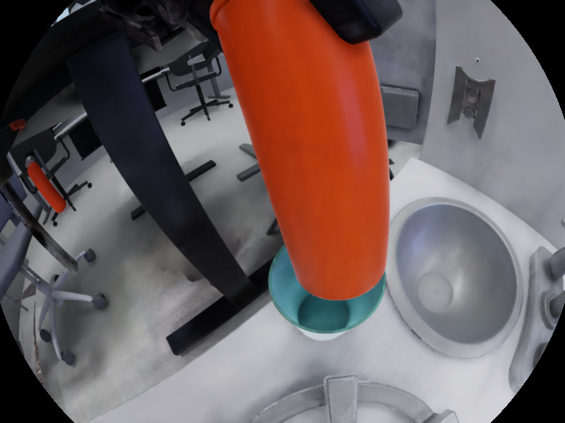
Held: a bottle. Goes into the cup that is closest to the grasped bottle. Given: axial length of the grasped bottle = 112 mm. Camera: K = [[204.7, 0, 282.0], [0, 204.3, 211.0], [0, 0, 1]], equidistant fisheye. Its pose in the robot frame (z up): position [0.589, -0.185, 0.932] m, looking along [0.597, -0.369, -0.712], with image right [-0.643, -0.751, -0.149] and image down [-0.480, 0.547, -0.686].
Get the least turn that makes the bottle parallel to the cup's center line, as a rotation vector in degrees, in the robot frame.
[-4, -15, 0]
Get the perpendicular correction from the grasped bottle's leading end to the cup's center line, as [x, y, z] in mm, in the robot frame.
[2.4, 4.3, 0.0]
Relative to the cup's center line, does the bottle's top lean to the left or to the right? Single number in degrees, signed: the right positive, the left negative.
-10.0
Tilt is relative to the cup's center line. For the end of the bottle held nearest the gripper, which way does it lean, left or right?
left
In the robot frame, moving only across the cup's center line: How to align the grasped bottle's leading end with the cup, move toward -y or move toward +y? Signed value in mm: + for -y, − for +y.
-4.3
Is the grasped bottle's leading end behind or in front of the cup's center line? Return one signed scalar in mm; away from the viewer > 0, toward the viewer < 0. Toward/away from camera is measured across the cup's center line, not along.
+2.1
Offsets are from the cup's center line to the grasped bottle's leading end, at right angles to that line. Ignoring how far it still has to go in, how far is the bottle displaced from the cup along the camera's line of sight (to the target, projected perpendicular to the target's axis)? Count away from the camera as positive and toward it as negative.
+2.1 mm
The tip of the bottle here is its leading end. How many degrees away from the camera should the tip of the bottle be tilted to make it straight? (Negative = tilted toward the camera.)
12.2°
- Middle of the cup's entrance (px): (327, 274)
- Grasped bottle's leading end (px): (340, 262)
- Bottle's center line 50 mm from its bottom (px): (317, 125)
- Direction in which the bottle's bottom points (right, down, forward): [0.26, 0.82, 0.50]
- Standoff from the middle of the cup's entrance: 7.0 mm
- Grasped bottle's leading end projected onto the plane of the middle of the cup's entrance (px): (338, 270)
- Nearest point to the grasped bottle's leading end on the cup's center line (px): (328, 266)
